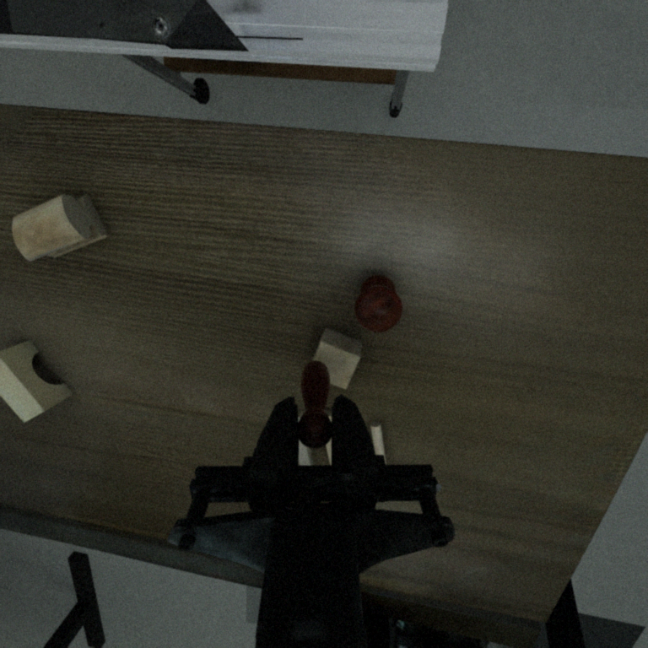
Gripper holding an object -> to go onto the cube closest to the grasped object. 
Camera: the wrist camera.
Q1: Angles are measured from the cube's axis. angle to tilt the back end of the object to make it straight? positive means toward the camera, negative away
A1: -2°

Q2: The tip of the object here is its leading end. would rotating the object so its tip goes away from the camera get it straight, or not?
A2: no

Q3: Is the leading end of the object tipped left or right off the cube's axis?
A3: left

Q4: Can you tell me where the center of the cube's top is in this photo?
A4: (333,366)

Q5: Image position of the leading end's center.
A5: (315,371)

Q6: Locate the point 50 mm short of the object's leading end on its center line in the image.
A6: (315,413)

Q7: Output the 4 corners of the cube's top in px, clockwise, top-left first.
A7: (320,341), (361,357), (346,390), (307,375)

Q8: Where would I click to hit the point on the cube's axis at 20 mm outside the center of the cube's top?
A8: (330,380)

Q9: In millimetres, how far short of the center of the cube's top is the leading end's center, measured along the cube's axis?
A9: 9 mm

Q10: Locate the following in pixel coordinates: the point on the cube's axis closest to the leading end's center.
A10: (331,372)
